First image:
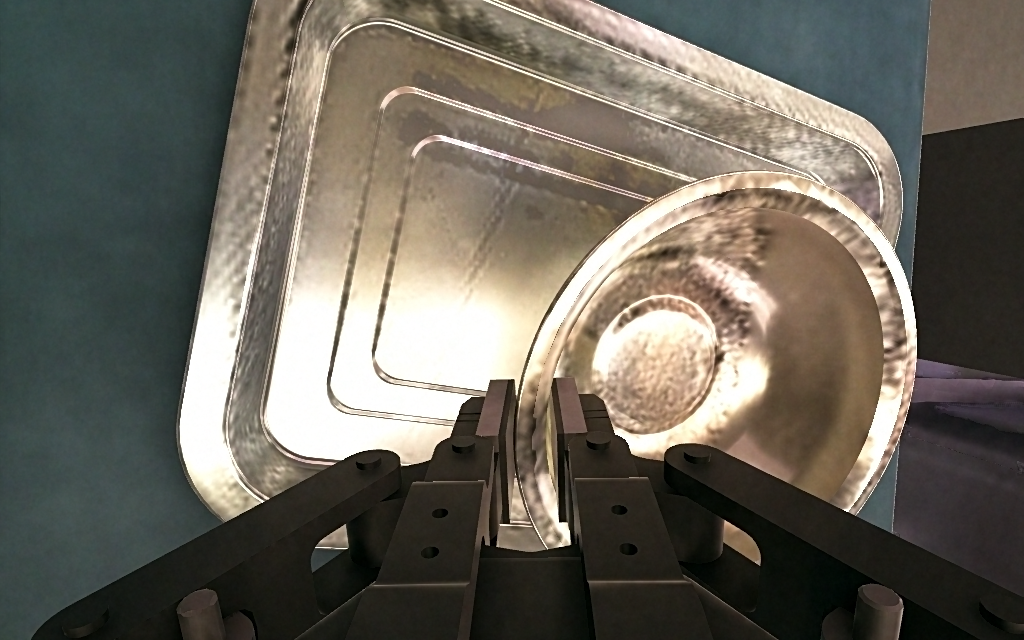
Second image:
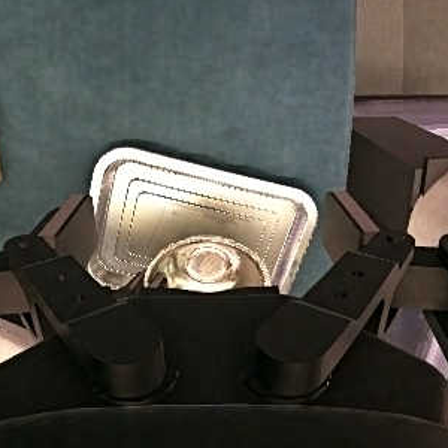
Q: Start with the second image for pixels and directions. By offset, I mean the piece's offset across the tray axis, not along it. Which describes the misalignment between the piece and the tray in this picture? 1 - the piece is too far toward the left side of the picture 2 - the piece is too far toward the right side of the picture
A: 2
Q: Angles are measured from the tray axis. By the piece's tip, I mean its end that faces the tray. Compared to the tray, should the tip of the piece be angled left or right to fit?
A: Left.
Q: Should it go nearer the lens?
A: Yes
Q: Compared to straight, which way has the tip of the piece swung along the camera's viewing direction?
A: Toward the camera
